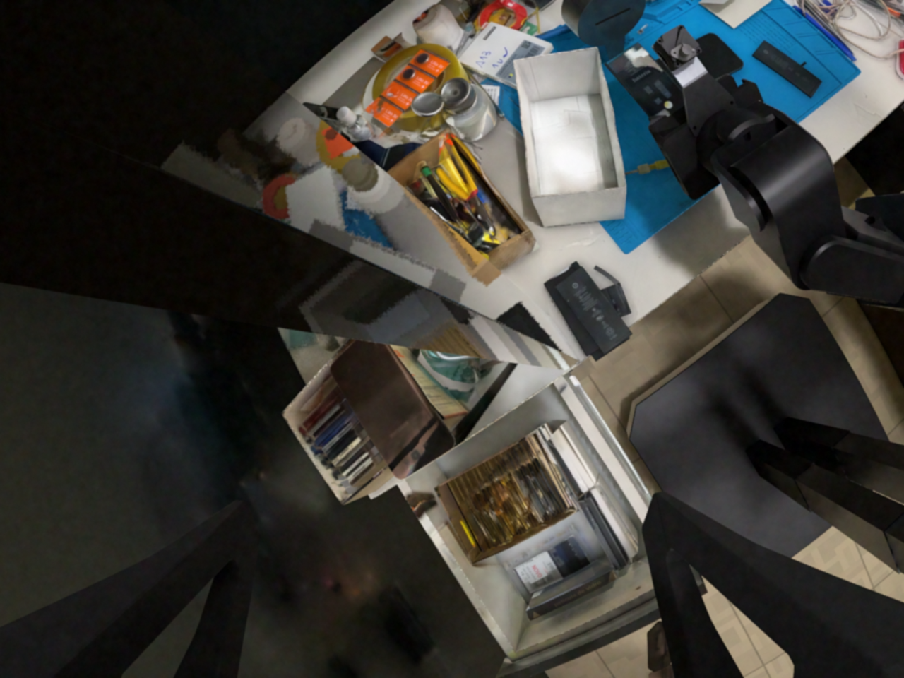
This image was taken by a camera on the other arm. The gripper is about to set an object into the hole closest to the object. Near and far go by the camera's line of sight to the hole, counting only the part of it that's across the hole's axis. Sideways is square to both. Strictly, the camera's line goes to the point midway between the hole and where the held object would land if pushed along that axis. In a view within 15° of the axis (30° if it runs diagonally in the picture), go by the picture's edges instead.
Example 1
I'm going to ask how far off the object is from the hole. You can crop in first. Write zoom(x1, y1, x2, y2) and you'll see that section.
zoom(520, 0, 690, 170)
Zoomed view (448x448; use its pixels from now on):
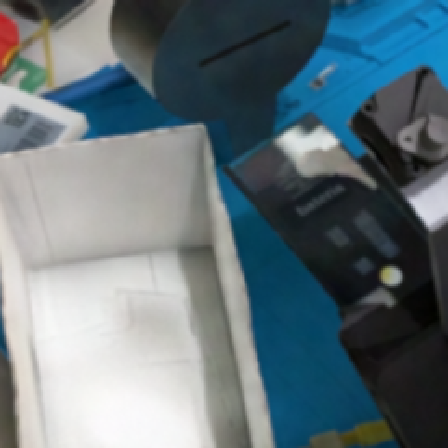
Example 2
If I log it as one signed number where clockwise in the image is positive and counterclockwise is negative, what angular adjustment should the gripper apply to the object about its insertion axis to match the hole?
8°
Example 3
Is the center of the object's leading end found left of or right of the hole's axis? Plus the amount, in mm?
Left, 23.2 mm
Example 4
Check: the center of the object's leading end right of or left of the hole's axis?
Left
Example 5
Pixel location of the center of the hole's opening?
(245, 43)
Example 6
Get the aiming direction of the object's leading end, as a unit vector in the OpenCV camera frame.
[-0.43, -0.87, 0.22]
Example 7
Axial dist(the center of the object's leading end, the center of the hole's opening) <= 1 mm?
No
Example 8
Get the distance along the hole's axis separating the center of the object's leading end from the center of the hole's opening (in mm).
45.9 mm
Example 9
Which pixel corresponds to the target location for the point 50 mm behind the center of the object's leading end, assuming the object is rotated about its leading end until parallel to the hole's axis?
(339, 221)
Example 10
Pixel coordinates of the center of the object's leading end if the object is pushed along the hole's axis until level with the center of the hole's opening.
(203, 72)
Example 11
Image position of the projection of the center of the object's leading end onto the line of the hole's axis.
(310, 109)
